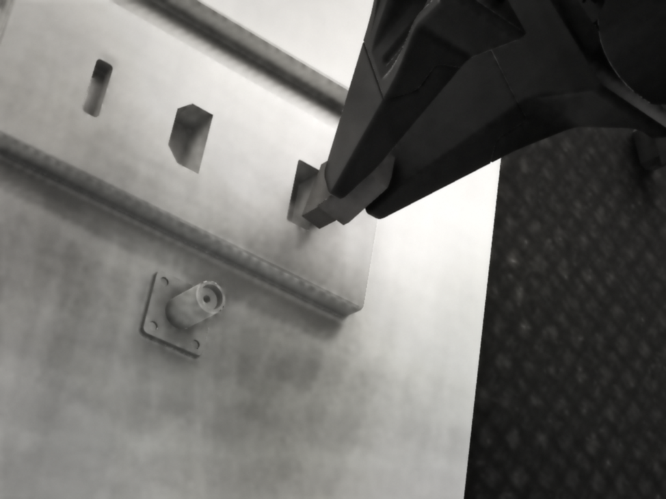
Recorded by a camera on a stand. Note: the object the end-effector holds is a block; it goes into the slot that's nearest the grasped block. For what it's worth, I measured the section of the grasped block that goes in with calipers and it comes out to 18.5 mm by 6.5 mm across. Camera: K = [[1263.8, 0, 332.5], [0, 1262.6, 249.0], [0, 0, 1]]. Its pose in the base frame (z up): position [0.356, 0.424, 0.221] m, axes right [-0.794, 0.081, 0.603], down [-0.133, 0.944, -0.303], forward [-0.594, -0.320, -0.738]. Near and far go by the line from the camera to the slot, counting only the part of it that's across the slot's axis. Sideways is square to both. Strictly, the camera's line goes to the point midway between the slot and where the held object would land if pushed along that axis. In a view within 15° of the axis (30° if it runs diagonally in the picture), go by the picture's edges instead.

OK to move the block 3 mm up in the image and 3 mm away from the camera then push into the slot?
No. That move goes the wrong way. Turn the block 9° counterclockwise, as seen from its rear end. Move the block 3 mm up in the image and 3 mm towards the camera. Then push it straight in.

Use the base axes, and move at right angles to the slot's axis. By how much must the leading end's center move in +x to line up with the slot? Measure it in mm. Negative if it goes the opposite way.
4

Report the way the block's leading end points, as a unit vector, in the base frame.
[0.00, -0.01, -1.00]

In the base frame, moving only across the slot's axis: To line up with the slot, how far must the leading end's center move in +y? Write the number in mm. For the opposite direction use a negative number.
-1
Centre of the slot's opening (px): (303, 194)
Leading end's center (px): (320, 196)
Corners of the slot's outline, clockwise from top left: (298, 159), (320, 170), (308, 231), (286, 219)
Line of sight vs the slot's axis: 42°
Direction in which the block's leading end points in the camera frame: [-0.60, 0.29, 0.74]
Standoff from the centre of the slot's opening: 3 mm
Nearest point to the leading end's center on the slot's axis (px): (309, 191)
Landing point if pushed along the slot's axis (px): (314, 199)
